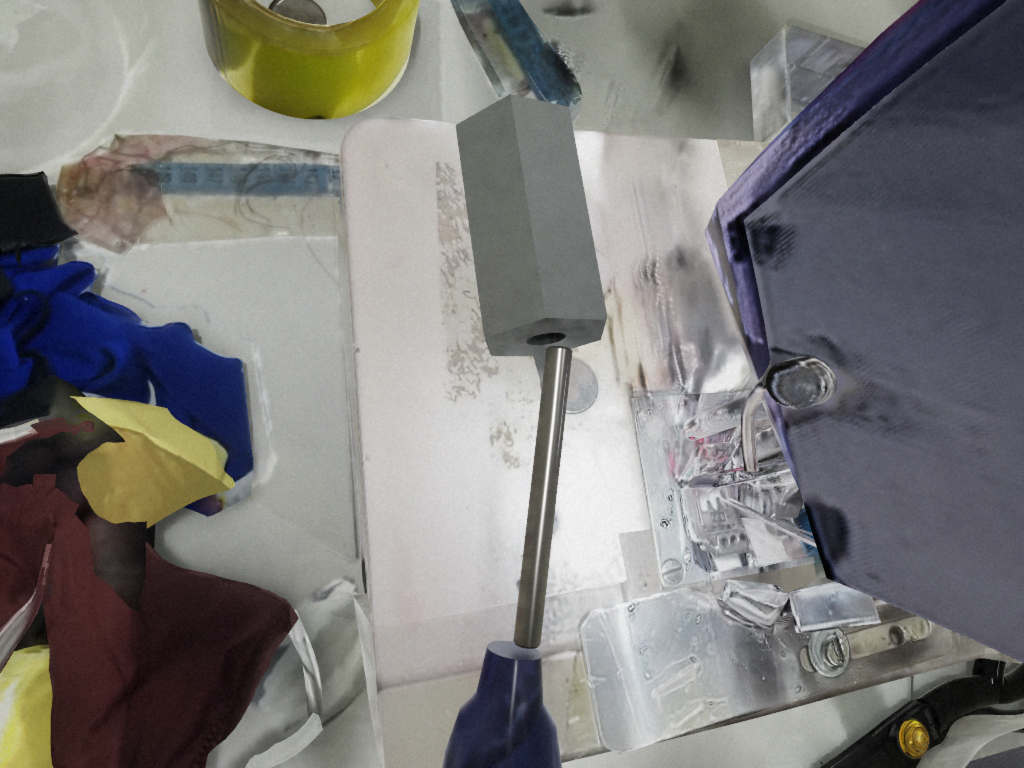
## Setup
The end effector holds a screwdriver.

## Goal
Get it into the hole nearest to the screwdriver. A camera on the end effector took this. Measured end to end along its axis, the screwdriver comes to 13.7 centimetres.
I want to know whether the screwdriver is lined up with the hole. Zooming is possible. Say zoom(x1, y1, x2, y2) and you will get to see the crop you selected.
zoom(440, 280, 670, 510)
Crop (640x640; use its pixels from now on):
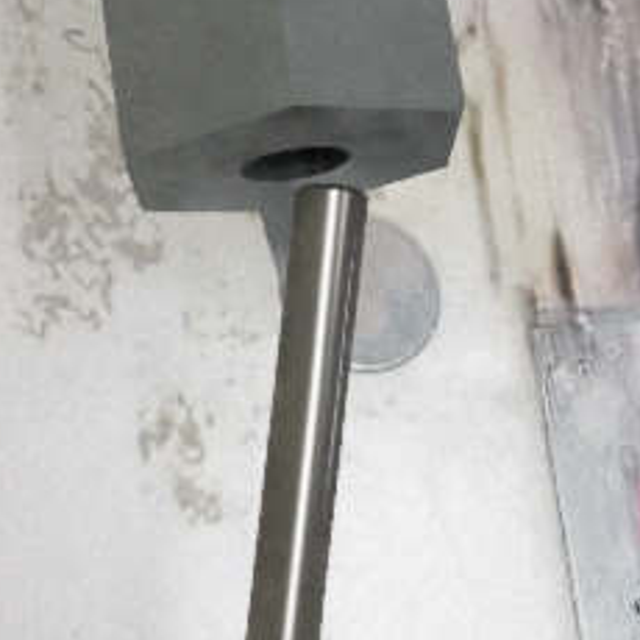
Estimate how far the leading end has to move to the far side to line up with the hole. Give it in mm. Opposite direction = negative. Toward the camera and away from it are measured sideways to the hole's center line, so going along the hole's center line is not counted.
2.8
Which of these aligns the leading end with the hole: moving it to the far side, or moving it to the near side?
far side
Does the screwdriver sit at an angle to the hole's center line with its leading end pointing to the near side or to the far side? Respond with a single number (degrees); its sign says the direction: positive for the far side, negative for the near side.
-7.0
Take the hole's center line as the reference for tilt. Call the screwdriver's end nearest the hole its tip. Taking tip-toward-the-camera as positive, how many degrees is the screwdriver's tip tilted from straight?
7.0 degrees
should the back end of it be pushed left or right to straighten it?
right
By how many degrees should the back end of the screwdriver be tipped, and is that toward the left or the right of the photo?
14.7°, toward the right.
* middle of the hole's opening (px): [295, 164]
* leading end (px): [332, 188]
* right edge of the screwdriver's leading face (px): [370, 191]
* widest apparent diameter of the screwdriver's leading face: 74 px
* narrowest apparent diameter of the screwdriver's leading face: 11 px
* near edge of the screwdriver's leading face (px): [330, 182]
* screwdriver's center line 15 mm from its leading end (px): [309, 420]
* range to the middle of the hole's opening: 11.6 cm
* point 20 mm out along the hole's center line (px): [342, 461]
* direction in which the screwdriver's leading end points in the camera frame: [0.10, -0.99, 0.08]
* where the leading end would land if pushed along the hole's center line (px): [325, 147]
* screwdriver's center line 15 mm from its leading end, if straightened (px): [369, 417]
